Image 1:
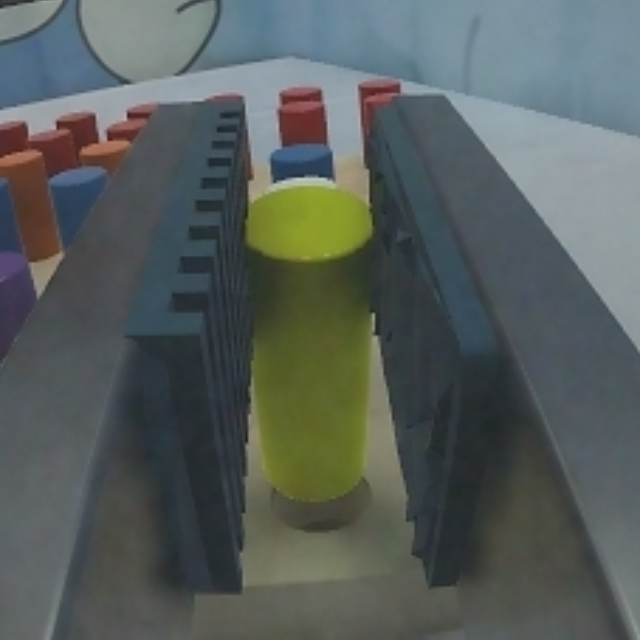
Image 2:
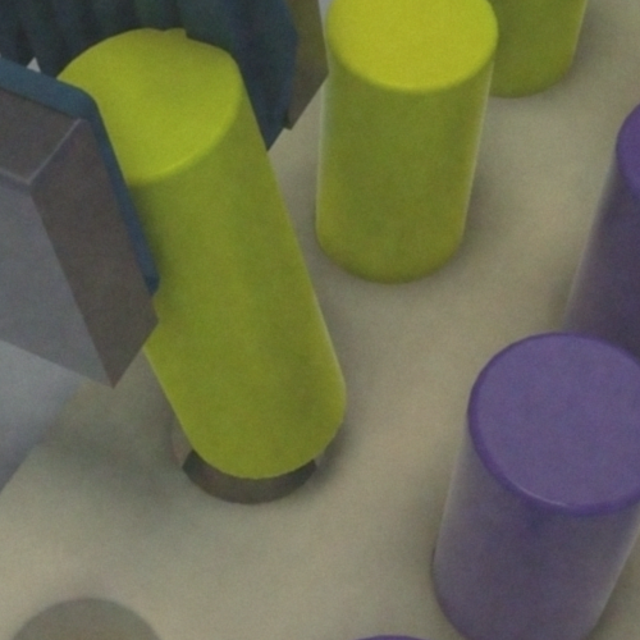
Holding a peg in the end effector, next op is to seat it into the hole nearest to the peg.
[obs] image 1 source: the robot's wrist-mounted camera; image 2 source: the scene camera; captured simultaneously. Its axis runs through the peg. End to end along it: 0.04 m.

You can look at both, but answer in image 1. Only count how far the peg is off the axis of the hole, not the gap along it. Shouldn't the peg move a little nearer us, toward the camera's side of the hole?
Yes

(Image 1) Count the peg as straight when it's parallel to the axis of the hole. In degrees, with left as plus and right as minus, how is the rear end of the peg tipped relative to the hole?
-3.2°

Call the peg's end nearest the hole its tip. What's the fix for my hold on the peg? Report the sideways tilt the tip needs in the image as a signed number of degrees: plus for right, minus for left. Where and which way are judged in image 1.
3.2°

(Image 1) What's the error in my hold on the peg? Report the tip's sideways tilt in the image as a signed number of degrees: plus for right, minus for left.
-3.2°

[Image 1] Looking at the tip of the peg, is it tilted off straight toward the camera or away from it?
Away
